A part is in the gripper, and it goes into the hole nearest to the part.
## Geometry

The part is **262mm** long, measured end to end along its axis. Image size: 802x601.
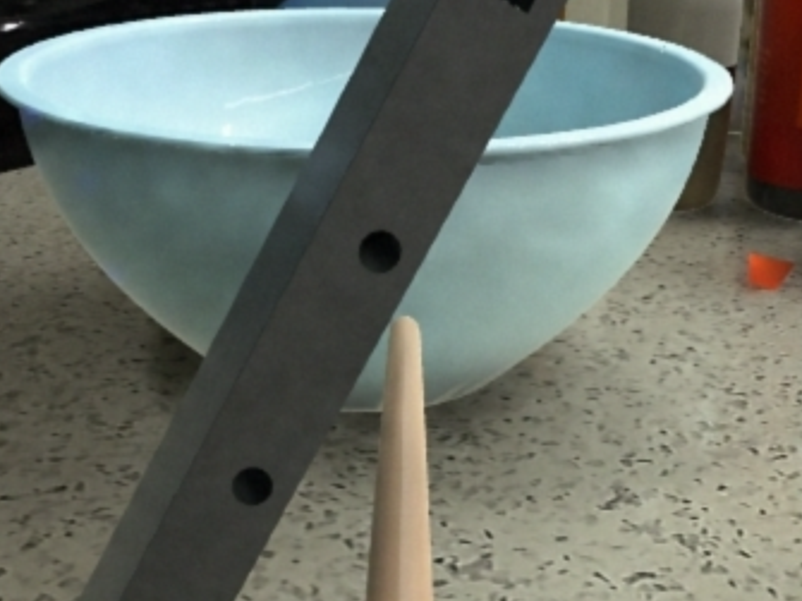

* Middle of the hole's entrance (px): (380, 252)
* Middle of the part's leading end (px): (404, 325)
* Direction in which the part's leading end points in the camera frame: [0.01, -0.33, 0.94]
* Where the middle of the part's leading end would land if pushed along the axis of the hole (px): (380, 262)
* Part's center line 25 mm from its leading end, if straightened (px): (439, 413)

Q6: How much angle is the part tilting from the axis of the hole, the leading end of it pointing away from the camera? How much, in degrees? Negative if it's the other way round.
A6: 3

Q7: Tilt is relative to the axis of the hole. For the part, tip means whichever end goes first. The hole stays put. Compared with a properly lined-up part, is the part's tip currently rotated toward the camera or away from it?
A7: The tip is rotated 3° away from the camera.

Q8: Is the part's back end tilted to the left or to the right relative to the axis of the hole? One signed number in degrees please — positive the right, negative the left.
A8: -8

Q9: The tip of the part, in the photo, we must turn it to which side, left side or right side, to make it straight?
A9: left

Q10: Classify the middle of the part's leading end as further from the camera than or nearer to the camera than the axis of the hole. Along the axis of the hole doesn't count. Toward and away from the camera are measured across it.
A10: Further

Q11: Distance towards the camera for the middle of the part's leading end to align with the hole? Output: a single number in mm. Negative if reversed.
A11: 1
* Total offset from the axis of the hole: 2 mm
